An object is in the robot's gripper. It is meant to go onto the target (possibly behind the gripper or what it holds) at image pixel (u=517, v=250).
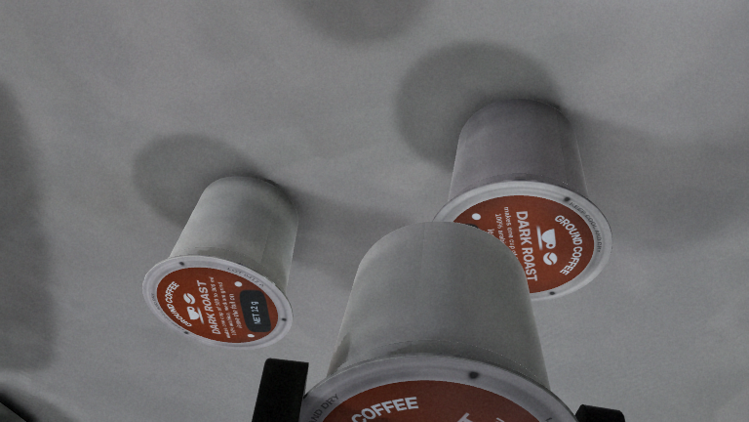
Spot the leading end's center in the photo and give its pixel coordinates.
(440, 287)
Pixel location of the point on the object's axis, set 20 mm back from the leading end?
(437, 355)
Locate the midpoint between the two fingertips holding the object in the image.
(435, 404)
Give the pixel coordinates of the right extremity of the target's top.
(599, 253)
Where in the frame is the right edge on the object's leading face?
(527, 289)
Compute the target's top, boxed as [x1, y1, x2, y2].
[439, 194, 599, 298]
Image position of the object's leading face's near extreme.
(438, 218)
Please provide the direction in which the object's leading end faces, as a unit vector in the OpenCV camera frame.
[0.10, -0.57, 0.81]
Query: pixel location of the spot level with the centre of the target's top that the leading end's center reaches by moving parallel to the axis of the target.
(449, 170)
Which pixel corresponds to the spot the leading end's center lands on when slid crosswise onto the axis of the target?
(519, 368)
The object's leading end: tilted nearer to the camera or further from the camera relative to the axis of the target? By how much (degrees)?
10.5 degrees further
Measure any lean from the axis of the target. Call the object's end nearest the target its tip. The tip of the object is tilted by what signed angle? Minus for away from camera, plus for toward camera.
-10.5°
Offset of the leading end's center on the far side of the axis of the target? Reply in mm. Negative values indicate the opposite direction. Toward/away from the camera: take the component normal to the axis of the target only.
-29.5
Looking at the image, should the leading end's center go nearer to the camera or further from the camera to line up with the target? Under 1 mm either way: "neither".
Further
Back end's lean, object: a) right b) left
a
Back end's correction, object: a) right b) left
b
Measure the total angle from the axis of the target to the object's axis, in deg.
10.8
